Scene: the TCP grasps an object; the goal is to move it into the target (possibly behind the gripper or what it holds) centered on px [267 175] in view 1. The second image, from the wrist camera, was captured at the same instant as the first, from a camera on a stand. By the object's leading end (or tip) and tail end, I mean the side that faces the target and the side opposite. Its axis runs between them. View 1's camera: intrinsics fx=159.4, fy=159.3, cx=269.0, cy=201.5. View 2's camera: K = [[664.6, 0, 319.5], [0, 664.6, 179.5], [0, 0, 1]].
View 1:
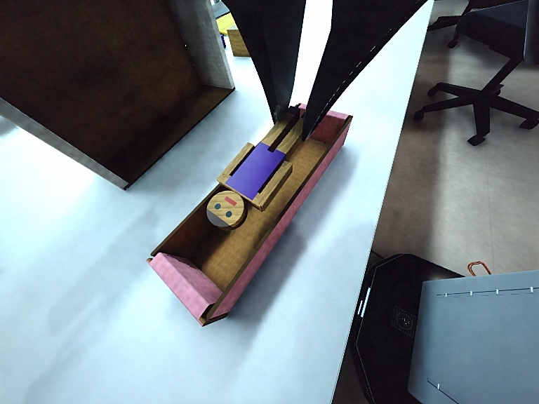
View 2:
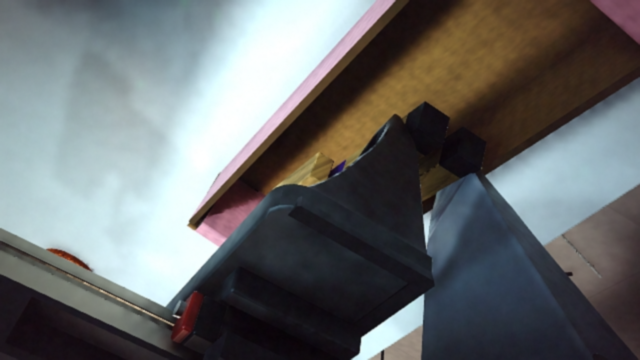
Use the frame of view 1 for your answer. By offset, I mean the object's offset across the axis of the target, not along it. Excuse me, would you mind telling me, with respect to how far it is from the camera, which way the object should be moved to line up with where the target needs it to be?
Farther from the camera
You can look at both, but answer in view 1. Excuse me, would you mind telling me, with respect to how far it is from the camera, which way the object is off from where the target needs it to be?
Too near the camera
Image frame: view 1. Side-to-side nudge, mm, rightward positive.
0.8 mm
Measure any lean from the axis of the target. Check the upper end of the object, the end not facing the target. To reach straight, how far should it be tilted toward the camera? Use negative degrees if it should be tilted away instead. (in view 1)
-9°
